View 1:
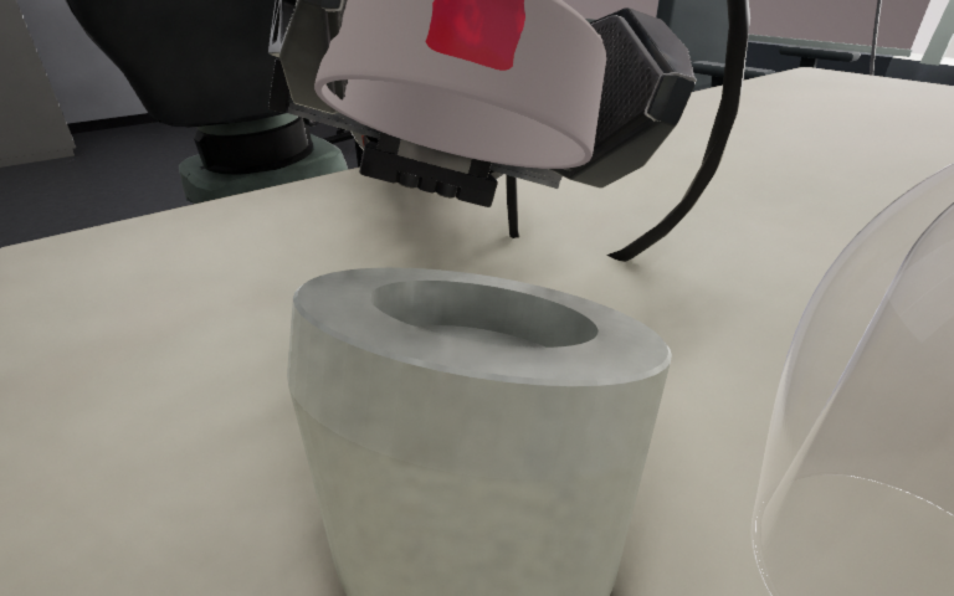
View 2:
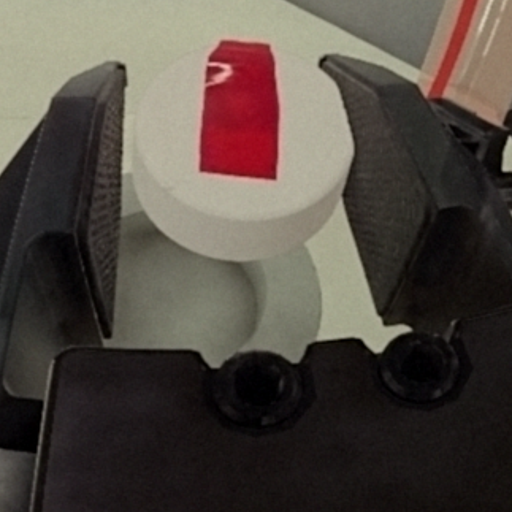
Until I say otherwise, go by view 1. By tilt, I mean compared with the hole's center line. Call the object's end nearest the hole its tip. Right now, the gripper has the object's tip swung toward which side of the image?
Left
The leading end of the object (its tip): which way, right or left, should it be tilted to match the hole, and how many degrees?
Right, 4°
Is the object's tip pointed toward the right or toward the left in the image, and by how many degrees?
Toward the left, 4°
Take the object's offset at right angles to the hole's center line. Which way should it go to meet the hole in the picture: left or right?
Right
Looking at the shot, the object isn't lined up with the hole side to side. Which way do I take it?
Right
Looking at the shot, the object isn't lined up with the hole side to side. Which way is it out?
Left
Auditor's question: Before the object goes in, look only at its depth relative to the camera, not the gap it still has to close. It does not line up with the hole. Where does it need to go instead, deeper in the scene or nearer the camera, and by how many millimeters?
Deeper in the scene, 12 mm
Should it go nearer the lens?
No
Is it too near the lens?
Yes
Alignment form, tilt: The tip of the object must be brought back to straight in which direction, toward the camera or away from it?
The tip must be brought back 8° away from the camera.
